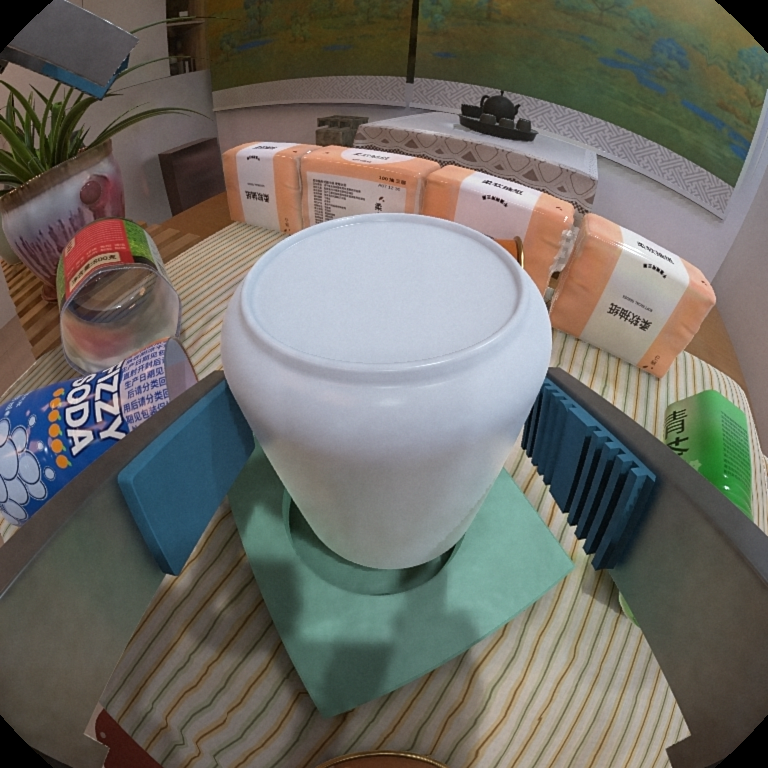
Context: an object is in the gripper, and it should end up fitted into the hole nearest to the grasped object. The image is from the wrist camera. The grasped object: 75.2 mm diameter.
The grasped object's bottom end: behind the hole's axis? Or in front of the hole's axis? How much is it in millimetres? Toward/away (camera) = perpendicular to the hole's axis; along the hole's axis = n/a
9.1 mm behind

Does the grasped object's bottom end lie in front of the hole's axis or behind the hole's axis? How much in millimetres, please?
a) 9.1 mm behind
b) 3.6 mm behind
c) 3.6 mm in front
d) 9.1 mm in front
a

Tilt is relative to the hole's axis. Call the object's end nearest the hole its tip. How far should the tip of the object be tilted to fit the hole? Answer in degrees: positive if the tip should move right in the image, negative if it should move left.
-5°

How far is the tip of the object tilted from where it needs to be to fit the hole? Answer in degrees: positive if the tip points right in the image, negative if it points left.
+5°
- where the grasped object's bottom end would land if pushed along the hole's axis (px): (389, 483)
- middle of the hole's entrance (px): (376, 502)
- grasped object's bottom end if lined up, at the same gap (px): (376, 498)
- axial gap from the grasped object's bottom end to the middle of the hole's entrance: 3.7 mm

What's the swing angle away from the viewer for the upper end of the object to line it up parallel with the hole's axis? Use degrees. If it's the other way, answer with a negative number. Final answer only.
0
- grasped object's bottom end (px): (390, 480)
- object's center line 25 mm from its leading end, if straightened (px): (395, 451)
